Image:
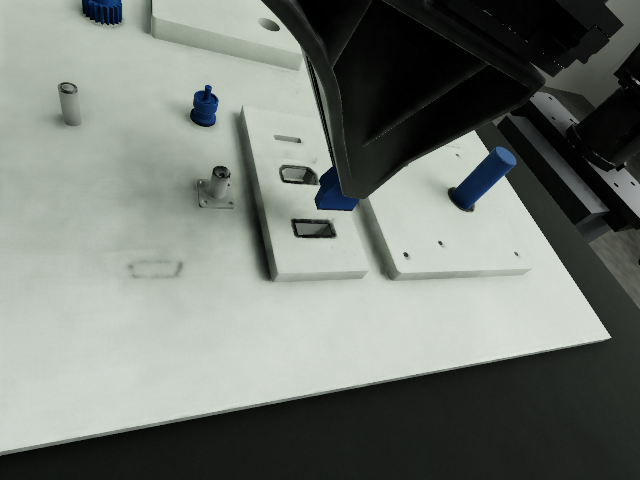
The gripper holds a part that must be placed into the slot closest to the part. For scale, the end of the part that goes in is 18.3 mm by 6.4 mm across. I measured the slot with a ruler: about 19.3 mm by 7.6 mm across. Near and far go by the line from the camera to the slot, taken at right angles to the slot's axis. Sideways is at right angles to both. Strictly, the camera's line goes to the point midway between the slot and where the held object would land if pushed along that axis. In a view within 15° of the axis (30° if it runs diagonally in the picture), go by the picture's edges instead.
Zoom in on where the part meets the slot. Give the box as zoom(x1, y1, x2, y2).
zoom(260, 160, 360, 260)
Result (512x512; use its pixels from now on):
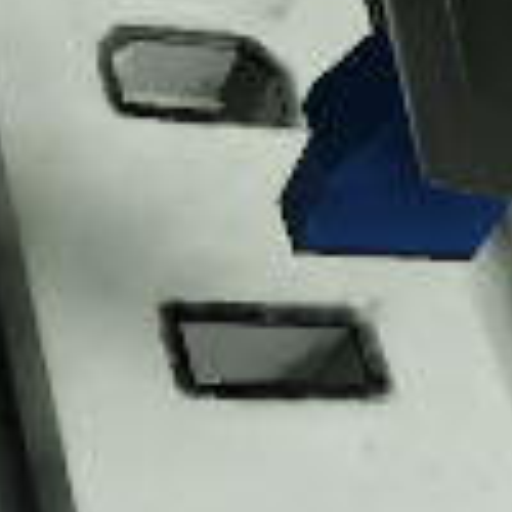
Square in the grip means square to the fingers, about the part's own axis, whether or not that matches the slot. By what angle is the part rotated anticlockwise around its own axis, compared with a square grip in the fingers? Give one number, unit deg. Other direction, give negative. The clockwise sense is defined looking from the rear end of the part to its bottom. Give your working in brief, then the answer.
Across its bottom, its midline runs from [284, 226] to [463, 236]
Square in the fingers, that would run from [285, 229] to [462, 233]
So it's rolled about 2° clockwise
Answer: -2
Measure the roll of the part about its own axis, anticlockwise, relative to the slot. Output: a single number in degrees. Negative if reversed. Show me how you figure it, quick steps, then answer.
Across its bottom, its midline runs from [284, 226] to [463, 236]
Matched to the slot, that would run from [285, 227] to [462, 234]
So it's rolled about 1° clockwise
Answer: -1
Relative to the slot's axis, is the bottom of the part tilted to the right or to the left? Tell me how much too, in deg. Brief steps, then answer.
Bottom at [375, 231]
10 mm back along its center line: [418, 158]
If it were straight, that would be at [420, 159]
The difference has a component of 3.3 px to the left
At about 11.37 px/mm, that's 3.3 / 11.37 = 0.3 mm
Its rear end leans asin(0.3 / 10) = 2° that way, so its bottom points to the right
Answer: 2° right
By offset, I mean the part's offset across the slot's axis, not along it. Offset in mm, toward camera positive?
-1.5 mm
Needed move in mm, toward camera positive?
1.5 mm
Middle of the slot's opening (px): [277, 351]
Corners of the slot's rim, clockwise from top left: [178, 317], [354, 323], [373, 385], [195, 381]
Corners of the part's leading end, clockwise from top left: [276, 199], [453, 210], [472, 262], [292, 254]
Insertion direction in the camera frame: [-0.37, 0.56, 0.74]
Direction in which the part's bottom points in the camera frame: [-0.34, 0.57, 0.74]
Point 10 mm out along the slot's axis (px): [315, 290]
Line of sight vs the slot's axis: 43°
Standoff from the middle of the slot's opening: 19.0 mm
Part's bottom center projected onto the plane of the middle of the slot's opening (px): [299, 352]
